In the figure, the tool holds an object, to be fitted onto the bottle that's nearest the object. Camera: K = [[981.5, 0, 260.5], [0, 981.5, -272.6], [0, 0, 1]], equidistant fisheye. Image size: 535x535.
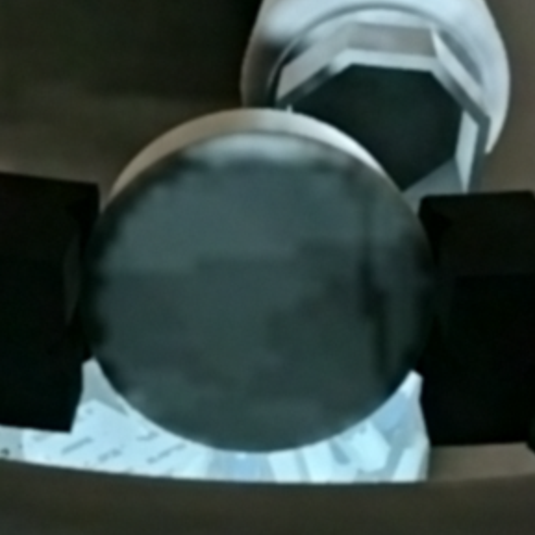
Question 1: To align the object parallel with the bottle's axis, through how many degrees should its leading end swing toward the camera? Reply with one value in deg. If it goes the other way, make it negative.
13.9
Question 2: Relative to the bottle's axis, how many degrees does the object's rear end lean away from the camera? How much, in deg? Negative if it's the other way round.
-13.9
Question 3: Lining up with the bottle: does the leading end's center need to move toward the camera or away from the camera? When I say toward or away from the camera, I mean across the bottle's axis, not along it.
Toward
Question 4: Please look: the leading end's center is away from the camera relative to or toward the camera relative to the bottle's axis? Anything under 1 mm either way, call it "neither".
Away
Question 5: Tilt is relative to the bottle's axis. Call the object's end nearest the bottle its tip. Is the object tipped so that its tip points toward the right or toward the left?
Its tip points toward the left.
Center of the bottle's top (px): (378, 152)
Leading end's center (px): (253, 257)
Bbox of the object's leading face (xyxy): [97, 109, 407, 392]
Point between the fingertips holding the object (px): (256, 250)
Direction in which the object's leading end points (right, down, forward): [-0.04, 0.24, 0.97]
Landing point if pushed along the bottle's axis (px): (265, 197)
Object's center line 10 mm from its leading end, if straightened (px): (241, 312)
